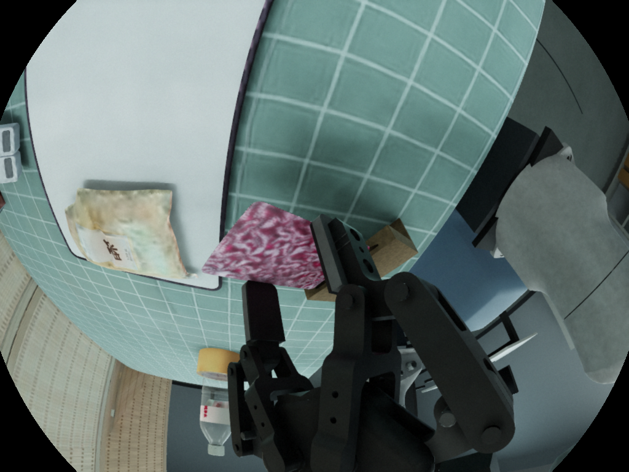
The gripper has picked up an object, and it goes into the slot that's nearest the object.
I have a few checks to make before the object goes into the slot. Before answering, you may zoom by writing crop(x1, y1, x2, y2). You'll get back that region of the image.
crop(190, 140, 460, 410)
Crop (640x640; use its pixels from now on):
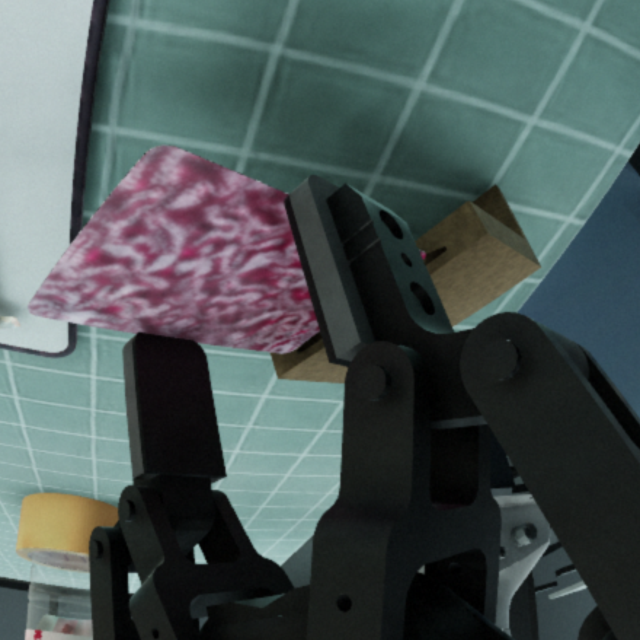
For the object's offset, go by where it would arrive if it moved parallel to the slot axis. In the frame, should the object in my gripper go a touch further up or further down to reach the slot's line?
up
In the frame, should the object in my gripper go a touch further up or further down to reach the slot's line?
up
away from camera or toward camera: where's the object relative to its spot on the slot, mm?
toward camera, 2.0 mm
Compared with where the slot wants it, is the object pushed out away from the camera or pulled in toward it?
Pulled in
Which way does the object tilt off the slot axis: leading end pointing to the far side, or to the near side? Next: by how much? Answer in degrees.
Far side, 1°
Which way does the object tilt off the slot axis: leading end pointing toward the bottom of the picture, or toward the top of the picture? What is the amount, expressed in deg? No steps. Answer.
0°
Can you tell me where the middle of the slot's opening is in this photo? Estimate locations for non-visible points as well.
x=363, y=299
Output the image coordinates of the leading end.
x=354, y=307
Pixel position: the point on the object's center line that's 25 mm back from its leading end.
x=295, y=294
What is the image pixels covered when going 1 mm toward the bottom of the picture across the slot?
3.3
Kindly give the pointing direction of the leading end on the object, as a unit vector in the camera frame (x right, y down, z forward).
[0.67, 0.24, 0.70]
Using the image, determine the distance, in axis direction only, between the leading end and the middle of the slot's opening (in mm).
6.2 mm
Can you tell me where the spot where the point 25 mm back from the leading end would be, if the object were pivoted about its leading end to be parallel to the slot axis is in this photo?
x=295, y=293
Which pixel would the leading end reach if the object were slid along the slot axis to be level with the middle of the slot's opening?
x=366, y=310
